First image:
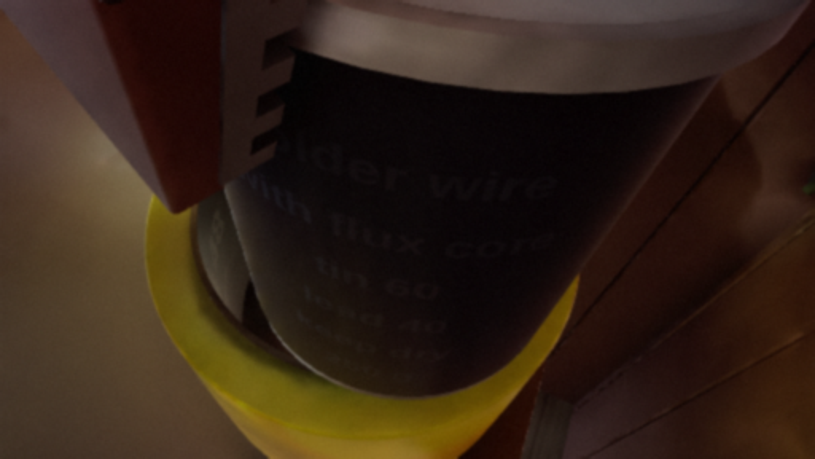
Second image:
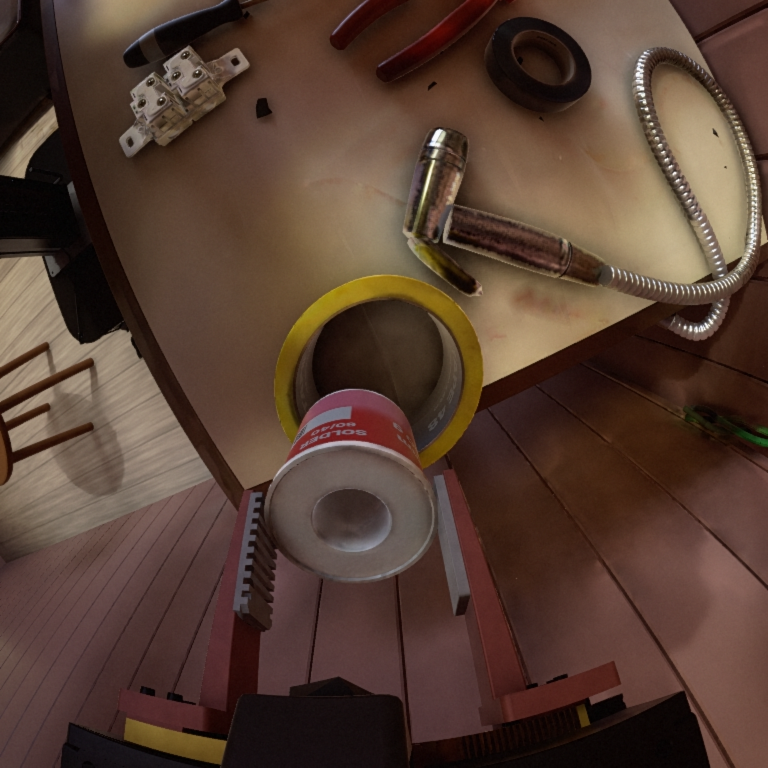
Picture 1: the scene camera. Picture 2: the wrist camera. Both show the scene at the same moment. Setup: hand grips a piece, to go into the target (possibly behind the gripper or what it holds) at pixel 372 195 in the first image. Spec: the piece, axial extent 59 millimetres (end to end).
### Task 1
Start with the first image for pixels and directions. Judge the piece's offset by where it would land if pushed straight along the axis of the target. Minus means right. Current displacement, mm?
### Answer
-7.2 mm

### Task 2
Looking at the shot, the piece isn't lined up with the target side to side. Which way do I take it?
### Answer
Left

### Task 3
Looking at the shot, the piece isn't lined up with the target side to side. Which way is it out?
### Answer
Right

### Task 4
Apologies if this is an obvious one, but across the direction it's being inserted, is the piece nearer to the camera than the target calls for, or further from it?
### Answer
nearer

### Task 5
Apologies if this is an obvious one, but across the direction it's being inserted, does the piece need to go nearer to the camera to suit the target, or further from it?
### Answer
further
